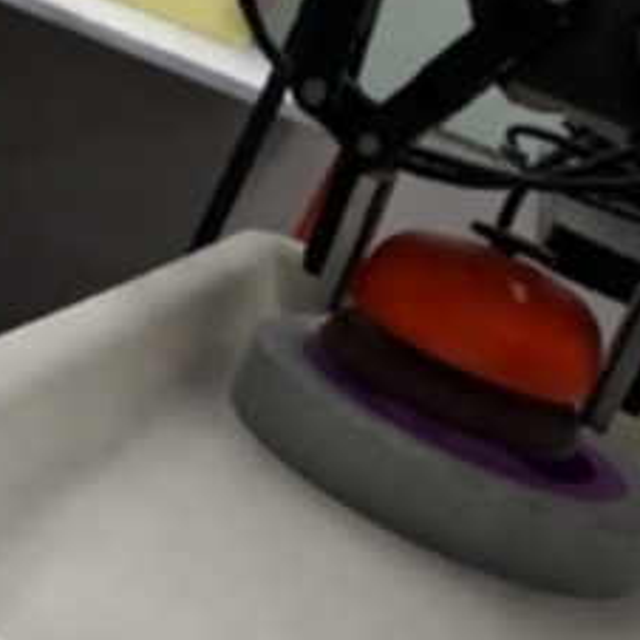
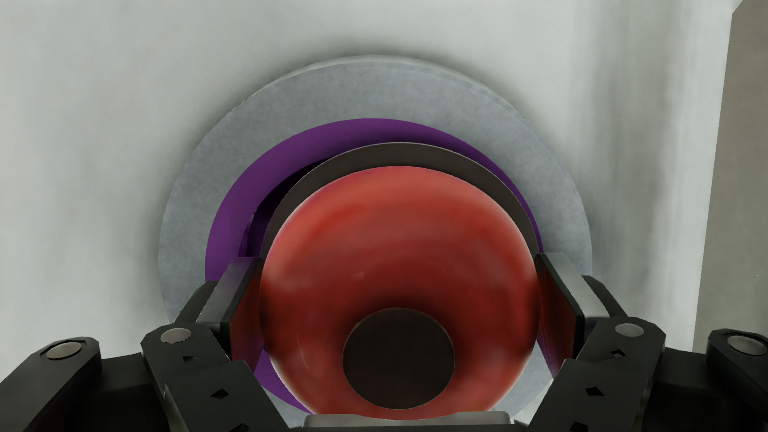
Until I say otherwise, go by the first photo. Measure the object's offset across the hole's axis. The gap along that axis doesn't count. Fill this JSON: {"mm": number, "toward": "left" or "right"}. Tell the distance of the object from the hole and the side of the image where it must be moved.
{"mm": 6.6, "toward": "right"}
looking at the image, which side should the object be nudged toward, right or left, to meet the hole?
right
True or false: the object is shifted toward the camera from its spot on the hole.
True
